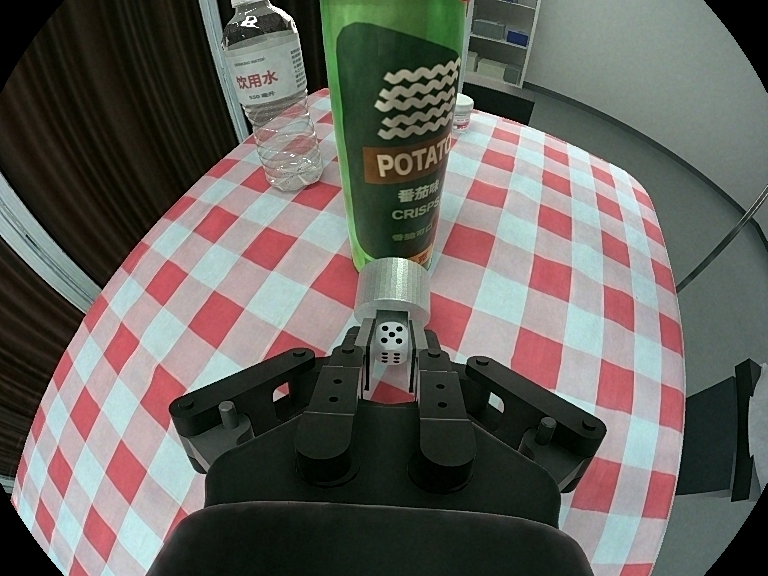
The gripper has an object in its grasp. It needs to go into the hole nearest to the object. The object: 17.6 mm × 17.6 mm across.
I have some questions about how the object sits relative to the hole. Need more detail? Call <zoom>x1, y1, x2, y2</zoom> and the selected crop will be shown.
<zoom>330, 280, 430, 380</zoom>
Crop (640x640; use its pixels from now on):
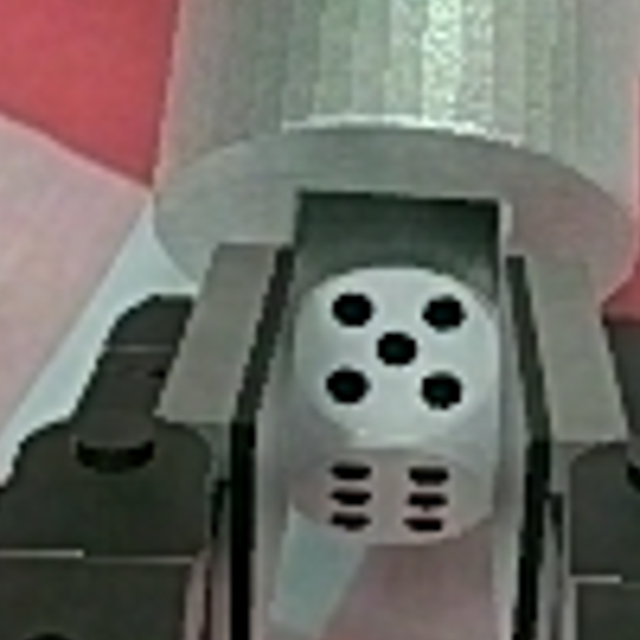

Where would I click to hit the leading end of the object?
[398, 320]

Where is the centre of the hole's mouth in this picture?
[395, 246]

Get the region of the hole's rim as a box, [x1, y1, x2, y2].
[282, 186, 513, 299]

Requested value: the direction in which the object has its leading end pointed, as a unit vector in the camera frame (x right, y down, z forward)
[0.06, -0.74, 0.67]

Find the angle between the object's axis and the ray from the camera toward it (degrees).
56 degrees

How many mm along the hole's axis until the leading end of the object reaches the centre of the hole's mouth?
6.3 mm

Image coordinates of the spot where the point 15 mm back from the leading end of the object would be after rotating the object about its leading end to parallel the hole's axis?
[387, 483]

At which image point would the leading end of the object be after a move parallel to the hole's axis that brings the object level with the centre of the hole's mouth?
[402, 255]

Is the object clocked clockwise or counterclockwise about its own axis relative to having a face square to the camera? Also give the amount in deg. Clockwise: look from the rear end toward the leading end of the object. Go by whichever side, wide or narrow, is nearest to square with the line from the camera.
0 degrees

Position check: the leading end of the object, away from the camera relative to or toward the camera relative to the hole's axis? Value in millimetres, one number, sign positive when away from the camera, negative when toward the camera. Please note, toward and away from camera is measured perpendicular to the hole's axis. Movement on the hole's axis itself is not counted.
+1.7

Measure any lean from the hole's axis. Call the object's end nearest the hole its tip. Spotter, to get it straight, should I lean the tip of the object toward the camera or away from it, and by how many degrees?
Toward the camera, 10°

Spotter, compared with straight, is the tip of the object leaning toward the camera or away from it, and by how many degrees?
Away from the camera, 10°
